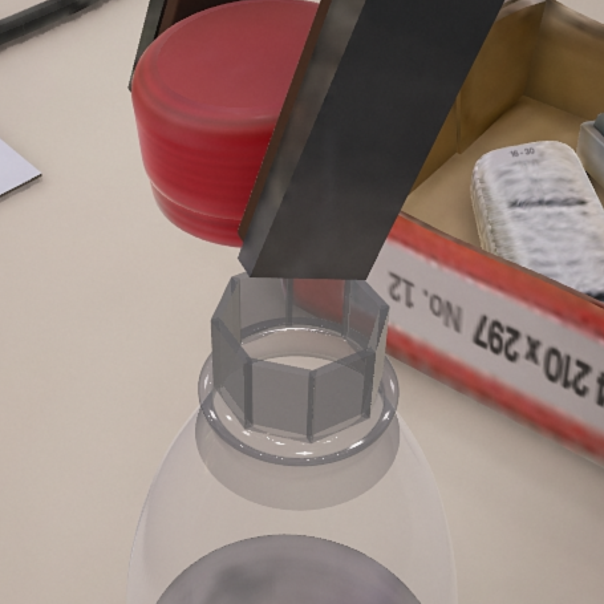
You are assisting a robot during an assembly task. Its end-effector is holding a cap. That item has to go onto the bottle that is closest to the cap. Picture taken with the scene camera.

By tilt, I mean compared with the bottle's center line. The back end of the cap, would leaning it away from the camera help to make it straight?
Yes
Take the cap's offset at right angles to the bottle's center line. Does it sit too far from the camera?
No.
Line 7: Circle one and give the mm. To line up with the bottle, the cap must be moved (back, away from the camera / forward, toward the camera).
Back, away from the camera, 1.6 mm
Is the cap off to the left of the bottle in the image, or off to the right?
It's off to the left.
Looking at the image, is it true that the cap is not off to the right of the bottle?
Yes
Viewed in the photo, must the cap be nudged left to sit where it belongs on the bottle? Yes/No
No
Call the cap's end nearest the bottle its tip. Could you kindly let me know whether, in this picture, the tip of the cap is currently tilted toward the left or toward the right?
The tip is tilted toward the right.
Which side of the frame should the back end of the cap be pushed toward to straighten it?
Right
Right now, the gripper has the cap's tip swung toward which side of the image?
Right
